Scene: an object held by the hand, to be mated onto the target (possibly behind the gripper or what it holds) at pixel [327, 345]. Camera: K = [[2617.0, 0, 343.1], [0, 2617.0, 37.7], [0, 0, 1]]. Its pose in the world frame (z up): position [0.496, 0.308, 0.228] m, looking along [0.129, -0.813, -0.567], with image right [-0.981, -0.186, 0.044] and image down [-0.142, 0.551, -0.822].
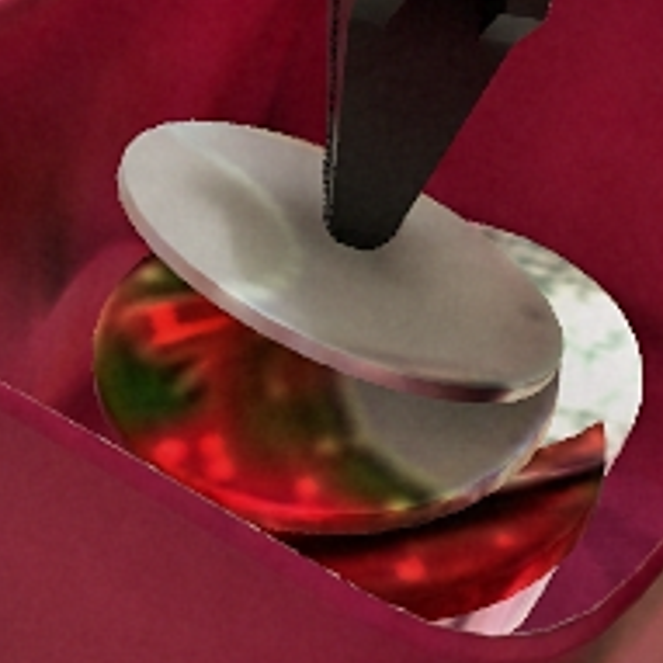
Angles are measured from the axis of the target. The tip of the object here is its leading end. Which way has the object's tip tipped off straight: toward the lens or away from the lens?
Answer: Toward the lens, by 15°.

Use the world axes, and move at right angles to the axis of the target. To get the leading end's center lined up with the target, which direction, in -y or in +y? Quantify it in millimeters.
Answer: -y, 0.1 mm

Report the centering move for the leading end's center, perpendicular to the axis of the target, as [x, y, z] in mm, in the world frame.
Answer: [0.8, -0.1, 0.0]

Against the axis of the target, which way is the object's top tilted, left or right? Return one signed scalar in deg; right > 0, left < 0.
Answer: 21

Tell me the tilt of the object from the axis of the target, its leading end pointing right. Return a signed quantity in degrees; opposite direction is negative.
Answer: -21

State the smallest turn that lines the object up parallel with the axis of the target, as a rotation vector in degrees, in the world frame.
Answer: [-18, 19, 0]

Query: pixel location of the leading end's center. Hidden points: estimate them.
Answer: (338, 263)

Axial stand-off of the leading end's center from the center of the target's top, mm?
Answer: 12.2 mm

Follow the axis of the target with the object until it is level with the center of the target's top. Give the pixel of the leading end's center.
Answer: (334, 347)

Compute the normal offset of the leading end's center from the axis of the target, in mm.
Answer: 0.9 mm
